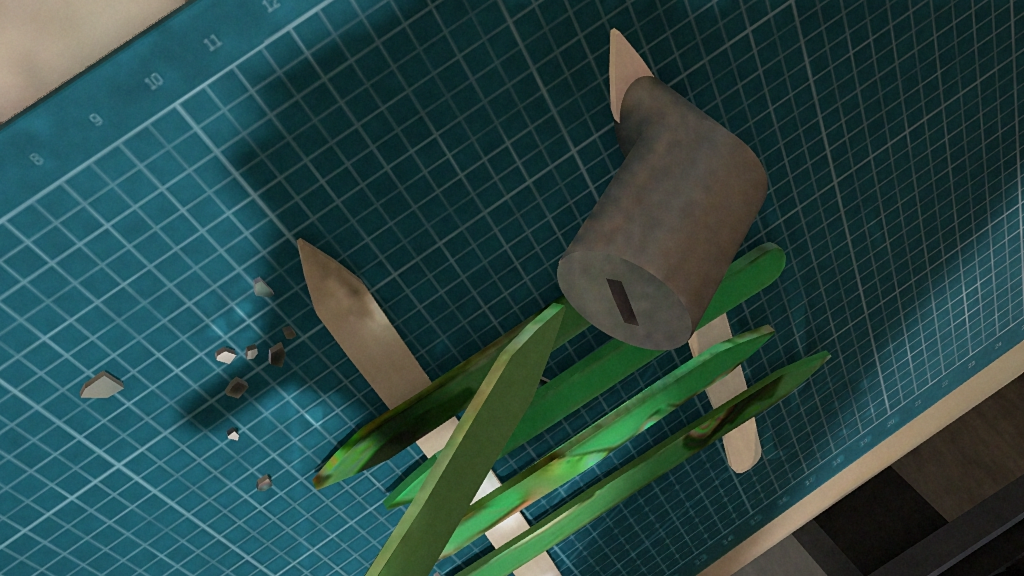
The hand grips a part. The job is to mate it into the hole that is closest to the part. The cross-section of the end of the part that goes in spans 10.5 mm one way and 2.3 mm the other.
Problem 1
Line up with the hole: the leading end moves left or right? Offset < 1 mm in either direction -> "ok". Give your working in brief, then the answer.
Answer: Leading end at (559, 305), hole at (622, 302)
Gap along the axis ≈ 5.7 mm
Pushed straight in, it lands at (576, 279)
Its miss has a component of 51.5 px left
Scale that way ≈ 6.26 px/mm
Offset = 51.5 / 6.26 = 8.2 mm
So: Right
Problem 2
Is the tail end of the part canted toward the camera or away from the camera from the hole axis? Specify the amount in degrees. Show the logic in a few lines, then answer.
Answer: If it were straight, the part would be seen about 62° from end-on
It's seen about 60° from end-on
Its tail end leans 62 - 60 = 2° toward the camera, so its leading end points away from the camera
So: 2 degrees toward
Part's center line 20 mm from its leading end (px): (497, 404)
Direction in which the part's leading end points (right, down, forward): [0.49, -0.73, 0.49]
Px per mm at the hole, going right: 6.3
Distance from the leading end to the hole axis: 8.3 mm
